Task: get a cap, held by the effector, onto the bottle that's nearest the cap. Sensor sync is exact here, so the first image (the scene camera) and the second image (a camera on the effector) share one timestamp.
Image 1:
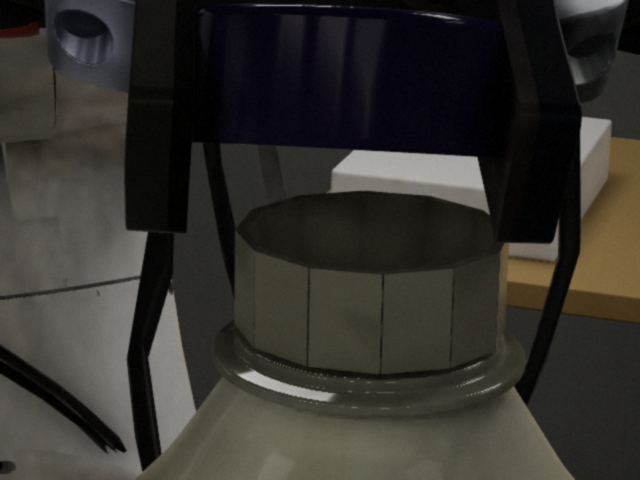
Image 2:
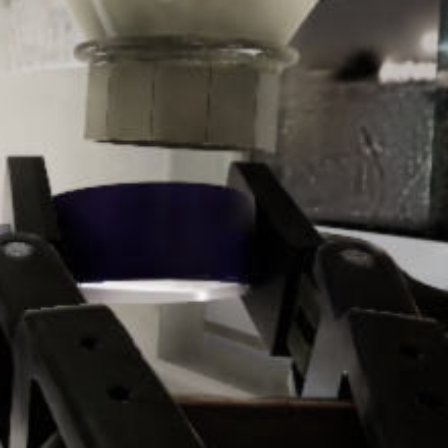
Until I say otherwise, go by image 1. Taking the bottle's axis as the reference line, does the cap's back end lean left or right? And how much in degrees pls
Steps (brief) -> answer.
Leading end at (339, 151)
10 mm back along its center line: (342, 71)
If it were straight, that would be at (341, 73)
The difference has a component of 1.2 px right
At about 8.05 px/mm, that's 1.2 / 8.05 = 0.1 mm
Its back end leans asin(0.1 / 10) = 1° that way, so its leading end points left
Answer: 1° right

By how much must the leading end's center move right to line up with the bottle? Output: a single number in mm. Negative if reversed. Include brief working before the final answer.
Leading end at (339, 151), bottle at (373, 229)
Gap along the axis ≈ 11.5 mm
Pushed straight on, it lands at (337, 238)
Its miss has a component of 35.7 px left
Scale that way ≈ 7.83 px/mm
Offset = 35.7 / 7.83 = 4.6 mm
Answer: 4.6

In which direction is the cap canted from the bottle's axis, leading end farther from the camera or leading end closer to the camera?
Closer

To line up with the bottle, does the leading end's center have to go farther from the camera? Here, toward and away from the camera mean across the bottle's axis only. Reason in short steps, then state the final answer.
Image 1: leading end at (339, 151), bottle at (373, 229)
Image 2: leading end at (143, 204), bottle at (177, 146)
Let g be the gap along the axis, d the offset away from image 1's camera, and s the offset to the right in image 1
s ≈ -4.6 mm
In image 1 it looks 9.6 mm out along the axis: 0.95 g + 0.31 d = 9.6
In image 2 it looks 11.6 mm out along the axis: 1.0 g - 0.03 d + 0.01 s = 11.6
Solving: g = 11.5 mm, d = -4.3 mm
Answer: Yes
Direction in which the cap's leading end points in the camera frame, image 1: [-0.04, 1.00, 0.05]
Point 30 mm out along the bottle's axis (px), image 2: (167, 305)
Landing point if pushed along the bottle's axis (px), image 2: (147, 144)
